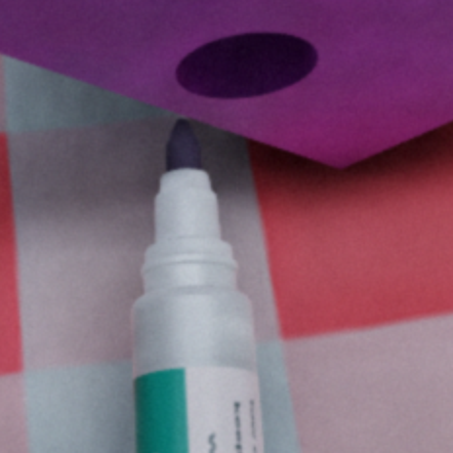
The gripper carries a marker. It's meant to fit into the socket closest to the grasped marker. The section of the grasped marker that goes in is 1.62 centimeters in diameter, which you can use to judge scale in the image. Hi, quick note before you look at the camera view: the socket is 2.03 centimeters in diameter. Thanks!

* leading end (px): (181, 119)
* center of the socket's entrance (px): (246, 67)
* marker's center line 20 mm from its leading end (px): (188, 256)
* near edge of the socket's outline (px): (243, 33)
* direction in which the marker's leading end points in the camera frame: [-0.03, -0.85, 0.52]
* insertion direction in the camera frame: [-0.10, -0.83, 0.56]
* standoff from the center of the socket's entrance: 3.1 mm
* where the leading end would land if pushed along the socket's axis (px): (179, 99)
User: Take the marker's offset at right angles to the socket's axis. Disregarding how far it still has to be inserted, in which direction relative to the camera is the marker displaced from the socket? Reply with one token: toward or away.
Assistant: away
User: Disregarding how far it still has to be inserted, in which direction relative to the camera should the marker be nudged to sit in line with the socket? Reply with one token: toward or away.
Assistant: toward
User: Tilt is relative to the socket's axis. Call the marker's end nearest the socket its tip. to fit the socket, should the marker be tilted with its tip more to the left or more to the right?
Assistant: left
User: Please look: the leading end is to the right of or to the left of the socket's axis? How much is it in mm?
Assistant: left, 10.2 mm
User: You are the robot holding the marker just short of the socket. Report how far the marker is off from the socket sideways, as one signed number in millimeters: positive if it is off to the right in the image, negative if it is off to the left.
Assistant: -10.2 mm
